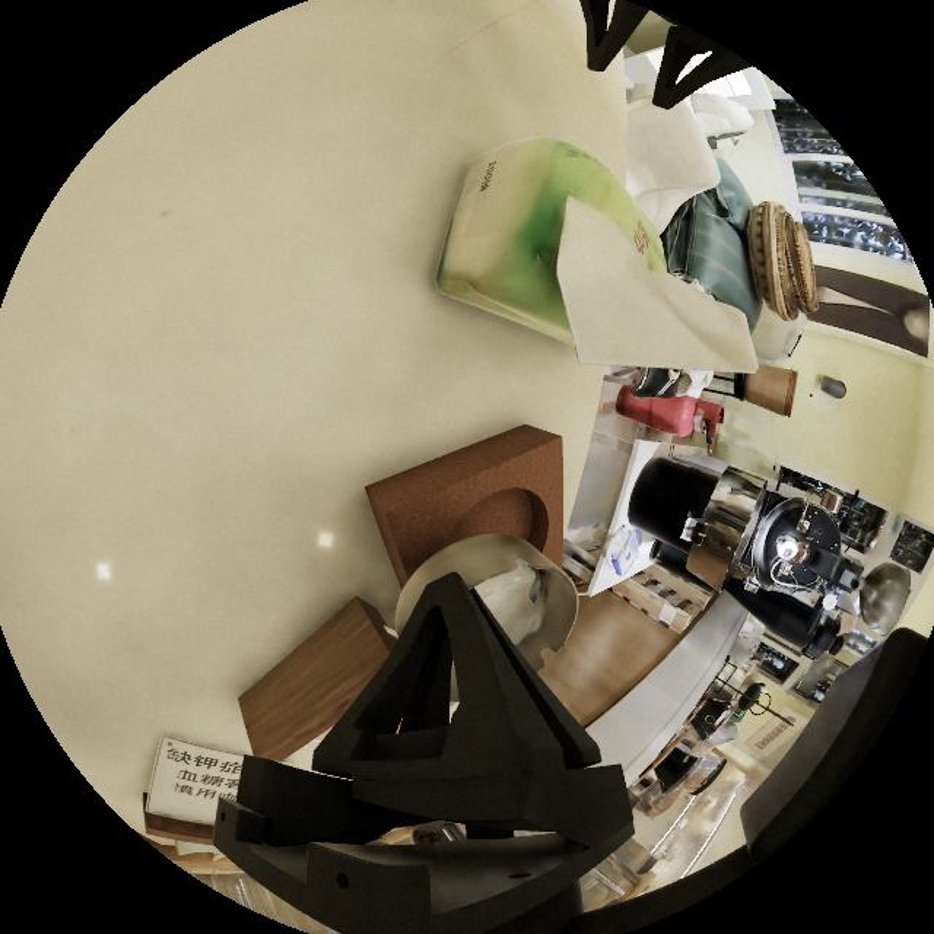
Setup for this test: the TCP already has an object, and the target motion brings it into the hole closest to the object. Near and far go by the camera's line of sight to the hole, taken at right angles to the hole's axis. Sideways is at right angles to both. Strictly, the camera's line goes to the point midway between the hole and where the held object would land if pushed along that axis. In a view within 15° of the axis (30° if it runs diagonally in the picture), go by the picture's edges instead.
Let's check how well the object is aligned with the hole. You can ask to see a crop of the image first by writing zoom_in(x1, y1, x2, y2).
zoom_in(230, 360, 660, 790)
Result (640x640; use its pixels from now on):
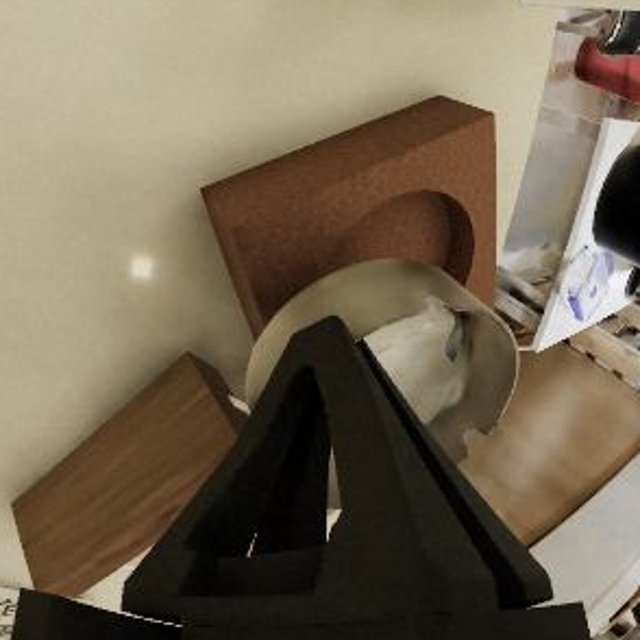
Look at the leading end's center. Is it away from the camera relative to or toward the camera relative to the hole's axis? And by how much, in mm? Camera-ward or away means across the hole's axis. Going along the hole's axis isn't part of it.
Toward, 18.7 mm
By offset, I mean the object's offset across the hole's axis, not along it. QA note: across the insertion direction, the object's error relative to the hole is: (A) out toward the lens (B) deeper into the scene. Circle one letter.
A
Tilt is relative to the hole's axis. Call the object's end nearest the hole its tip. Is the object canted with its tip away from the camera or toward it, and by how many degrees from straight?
Tip away from the camera, 8°
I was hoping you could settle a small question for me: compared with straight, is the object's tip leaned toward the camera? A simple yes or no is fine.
No
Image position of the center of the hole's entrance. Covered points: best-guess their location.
(399, 286)
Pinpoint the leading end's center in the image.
(364, 364)
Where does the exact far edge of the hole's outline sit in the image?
(437, 327)
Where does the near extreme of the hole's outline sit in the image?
(347, 229)
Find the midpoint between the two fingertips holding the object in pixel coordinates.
(325, 331)
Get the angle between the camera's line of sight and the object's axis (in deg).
46 degrees
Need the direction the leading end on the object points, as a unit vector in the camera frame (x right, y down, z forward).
[-0.39, -0.27, 0.88]
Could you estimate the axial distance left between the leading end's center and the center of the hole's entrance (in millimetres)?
28.0 mm
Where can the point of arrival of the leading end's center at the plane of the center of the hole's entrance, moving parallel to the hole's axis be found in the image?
(323, 319)
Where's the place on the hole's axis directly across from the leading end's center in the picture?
(445, 322)
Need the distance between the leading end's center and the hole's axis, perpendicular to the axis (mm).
34.9 mm
